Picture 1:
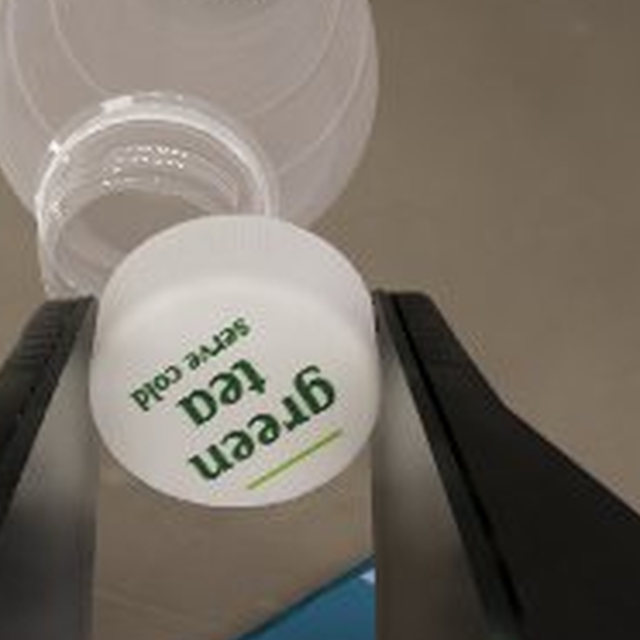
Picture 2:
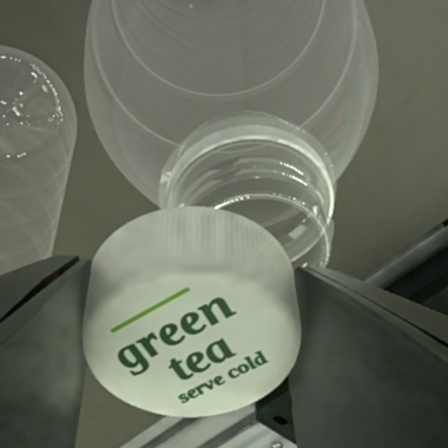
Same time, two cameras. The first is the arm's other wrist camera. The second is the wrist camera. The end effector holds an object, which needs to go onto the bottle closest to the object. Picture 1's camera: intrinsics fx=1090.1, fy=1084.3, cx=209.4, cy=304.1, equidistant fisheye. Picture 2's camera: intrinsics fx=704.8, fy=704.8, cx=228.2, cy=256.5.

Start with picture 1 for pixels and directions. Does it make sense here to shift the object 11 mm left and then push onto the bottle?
Yes. It's already straight, so go ahead.
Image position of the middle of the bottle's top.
(144, 271)
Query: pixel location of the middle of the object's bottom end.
(235, 335)
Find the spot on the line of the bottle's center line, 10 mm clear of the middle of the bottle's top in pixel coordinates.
(136, 318)
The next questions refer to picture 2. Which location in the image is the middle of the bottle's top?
(256, 254)
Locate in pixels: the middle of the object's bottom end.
(191, 289)
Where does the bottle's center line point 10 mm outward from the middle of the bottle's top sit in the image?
(262, 296)
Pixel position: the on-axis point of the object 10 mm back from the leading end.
(192, 338)
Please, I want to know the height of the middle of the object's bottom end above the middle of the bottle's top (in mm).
11
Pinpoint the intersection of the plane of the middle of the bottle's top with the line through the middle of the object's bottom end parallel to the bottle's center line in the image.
(190, 244)
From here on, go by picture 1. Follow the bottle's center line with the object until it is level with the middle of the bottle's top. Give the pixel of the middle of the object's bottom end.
(237, 283)
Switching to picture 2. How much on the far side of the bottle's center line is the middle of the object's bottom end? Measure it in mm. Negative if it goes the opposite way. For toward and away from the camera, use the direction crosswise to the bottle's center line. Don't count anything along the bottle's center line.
-3
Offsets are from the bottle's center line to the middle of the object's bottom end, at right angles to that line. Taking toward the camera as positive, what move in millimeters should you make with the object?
-3 mm
